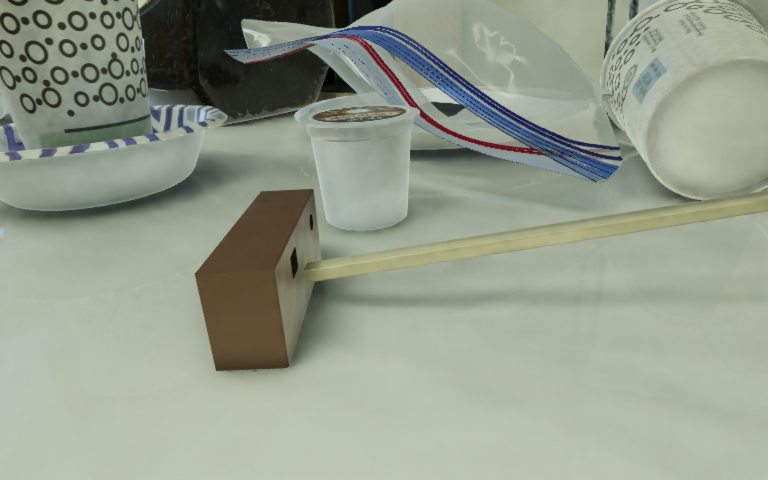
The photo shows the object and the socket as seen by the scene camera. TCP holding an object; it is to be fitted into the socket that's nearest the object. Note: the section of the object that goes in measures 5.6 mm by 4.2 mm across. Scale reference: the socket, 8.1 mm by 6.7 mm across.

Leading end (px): [307, 272]
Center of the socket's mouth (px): [294, 262]
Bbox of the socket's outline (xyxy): [290, 245, 298, 279]
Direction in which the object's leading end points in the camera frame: [-0.97, 0.16, 0.20]
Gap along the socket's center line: 1.8 mm
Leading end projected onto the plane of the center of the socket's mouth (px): [301, 272]

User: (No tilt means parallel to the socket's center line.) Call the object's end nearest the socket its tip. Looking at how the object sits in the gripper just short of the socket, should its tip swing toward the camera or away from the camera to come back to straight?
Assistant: Its tip should swing 10.1° toward the camera.

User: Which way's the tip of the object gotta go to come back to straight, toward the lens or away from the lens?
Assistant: Toward

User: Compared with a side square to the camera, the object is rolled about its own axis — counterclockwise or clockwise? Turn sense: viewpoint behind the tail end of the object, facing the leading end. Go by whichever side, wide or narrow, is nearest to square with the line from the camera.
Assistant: Counterclockwise

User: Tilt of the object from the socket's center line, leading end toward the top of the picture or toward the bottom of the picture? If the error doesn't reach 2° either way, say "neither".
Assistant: Down

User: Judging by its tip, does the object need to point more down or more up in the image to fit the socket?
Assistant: up

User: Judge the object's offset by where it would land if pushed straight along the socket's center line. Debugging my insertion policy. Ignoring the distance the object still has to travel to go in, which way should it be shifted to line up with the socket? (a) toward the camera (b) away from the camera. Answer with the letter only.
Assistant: a
